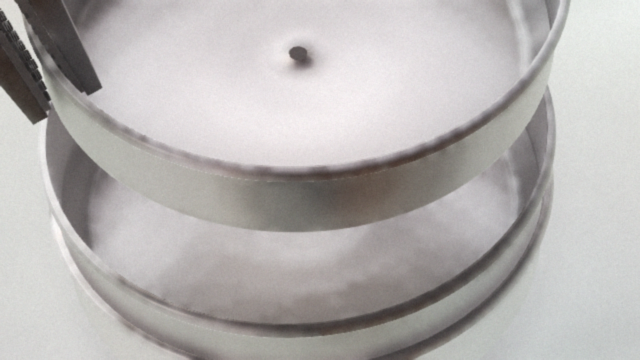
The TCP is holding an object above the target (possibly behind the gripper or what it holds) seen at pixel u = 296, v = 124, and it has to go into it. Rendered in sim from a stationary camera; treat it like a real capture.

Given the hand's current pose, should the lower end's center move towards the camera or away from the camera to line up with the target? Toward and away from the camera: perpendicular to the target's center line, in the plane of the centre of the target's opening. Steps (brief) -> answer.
Lower end at [297, 57], target at [296, 124]
Gap along the axis ≈ 21.8 mm
Pushed straight in, it lands at [301, 107]
Its miss has a component of 16.6 px away from the camera
Scale that way ≈ 2.42 px/mm
Offset = 16.6 / 2.42 = 6.9 mm
Answer: towards

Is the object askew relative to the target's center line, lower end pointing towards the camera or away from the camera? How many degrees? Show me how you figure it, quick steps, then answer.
If it were straight, the object would be seen about 44° from end-on
It's seen about 43° from end-on
Its back end leans 44 - 43 = 1° towards the camera, so its lower end points away from the camera
Answer: away, 1 degree

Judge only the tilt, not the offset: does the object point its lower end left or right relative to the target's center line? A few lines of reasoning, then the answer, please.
Lower end at [297, 57]
20 mm back along its center line: [296, 10]
If it were straight, that would be at [294, 9]
The difference has a component of 2.0 px right
At about 3.45 px/mm, that's 2.0 / 3.45 = 0.6 mm
Its back end leans asin(0.6 / 20) = 2° that way, so its lower end points left
Answer: left
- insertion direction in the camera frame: [0.04, 0.66, 0.75]
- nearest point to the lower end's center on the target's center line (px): [292, 74]
